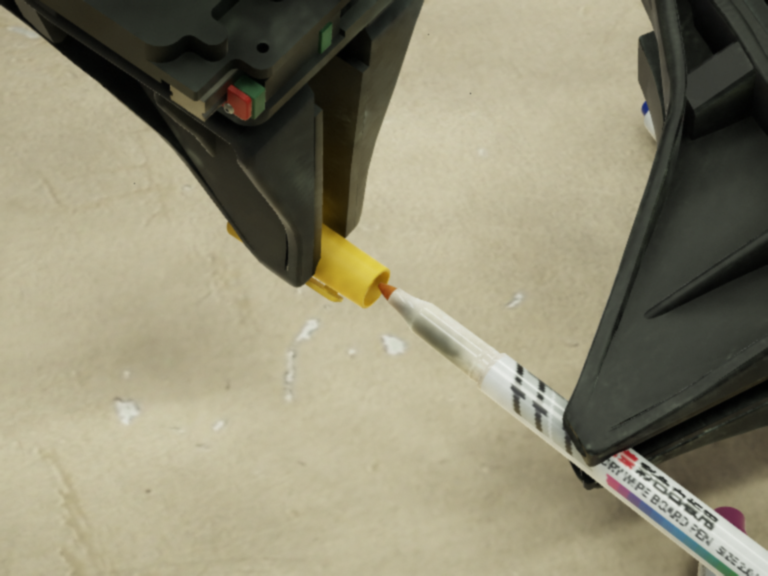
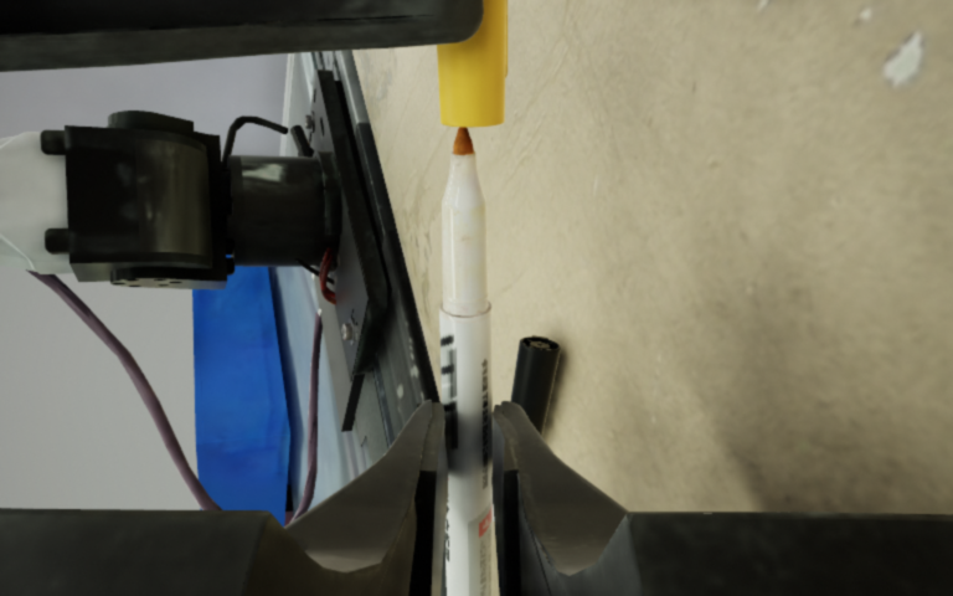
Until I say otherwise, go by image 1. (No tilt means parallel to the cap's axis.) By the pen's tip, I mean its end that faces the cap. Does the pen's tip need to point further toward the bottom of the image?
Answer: Yes
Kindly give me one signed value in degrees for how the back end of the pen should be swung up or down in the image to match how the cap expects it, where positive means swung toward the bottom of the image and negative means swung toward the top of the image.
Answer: -4°
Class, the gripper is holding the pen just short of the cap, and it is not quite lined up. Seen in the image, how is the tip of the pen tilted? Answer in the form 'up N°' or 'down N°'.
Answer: up 4°
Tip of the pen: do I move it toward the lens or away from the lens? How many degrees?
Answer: Toward the lens, 2°
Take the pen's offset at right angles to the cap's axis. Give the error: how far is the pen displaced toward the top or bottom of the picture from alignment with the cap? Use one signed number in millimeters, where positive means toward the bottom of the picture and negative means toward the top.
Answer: -1 mm
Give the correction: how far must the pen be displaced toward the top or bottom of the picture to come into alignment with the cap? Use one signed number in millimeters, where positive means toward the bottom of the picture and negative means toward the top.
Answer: +1 mm
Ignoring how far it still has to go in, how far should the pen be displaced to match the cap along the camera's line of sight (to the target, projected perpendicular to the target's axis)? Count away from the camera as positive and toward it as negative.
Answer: +1 mm
